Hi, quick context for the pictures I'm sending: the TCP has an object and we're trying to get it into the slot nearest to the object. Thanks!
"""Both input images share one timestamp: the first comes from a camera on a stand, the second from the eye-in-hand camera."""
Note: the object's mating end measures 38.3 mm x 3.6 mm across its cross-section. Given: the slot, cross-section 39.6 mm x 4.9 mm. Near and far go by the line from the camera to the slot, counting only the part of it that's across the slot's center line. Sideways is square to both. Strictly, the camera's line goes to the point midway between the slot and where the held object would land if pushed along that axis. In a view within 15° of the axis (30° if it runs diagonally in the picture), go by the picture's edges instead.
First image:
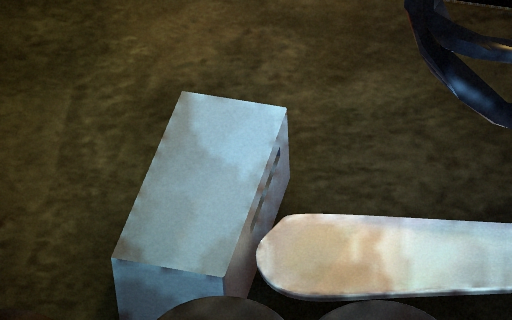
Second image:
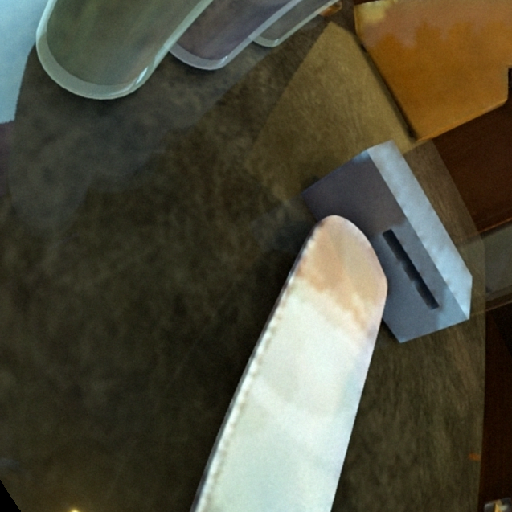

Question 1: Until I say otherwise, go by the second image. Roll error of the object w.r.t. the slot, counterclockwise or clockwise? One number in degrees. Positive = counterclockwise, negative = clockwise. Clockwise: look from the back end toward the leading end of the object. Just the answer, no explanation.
-1
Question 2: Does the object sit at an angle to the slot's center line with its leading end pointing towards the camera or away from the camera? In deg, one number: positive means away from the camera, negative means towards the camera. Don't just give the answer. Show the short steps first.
If it were straight, the object would be seen about 30° from end-on
It's seen about 31° from end-on
Its back end leans 31 - 30 = 1° away from the camera, so its leading end points towards the camera
Answer: -1
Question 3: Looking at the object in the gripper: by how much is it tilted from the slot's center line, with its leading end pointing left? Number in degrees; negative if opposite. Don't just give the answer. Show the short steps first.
Leading end at [363, 239]
50 mm back along its center line: [328, 325]
If it were straight, that would be at [304, 308]
The difference has a component of 29.4 px right
At about 3.66 px/mm, that's 29.4 / 3.66 = 8.0 mm
Its back end leans asin(8.0 / 50) = 9° that way, so its leading end points left
Answer: 9
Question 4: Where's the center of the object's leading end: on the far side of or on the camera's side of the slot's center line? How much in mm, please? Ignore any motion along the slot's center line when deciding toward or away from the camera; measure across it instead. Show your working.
The second image: leading end at [363, 239], slot at [411, 271]
The first image: leading end at [256, 255], slot at [265, 190]
Let g be the gap along the axis, d the offset away from the second image's camera, and s the offset to the right in the second image
s ≈ -23.5 mm
In the second image it looks -4.4 mm out along the axis: 0.5 g + 0.85 d + 0.15 s = -4.4
In the first image it looks 0.6 mm out along the axis: 0.98 g + 0.2 d + 0.05 s = 0.6
Solving: g = 2.3 mm, d = -2.4 mm
Answer: 2.4 mm to the camera's side
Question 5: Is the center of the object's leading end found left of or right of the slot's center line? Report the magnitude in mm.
23.5 mm left
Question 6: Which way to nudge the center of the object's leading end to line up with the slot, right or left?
Right
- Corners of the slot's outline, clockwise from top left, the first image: [279, 145], [280, 155], [250, 236], [250, 226]
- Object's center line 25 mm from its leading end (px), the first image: [328, 256]
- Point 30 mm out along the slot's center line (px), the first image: [349, 204]
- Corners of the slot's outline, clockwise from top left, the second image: [381, 233], [391, 228], [440, 306], [430, 310]
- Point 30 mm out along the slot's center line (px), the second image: [393, 313]
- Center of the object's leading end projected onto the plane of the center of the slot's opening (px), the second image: [364, 236]
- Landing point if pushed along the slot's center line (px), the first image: [250, 254]
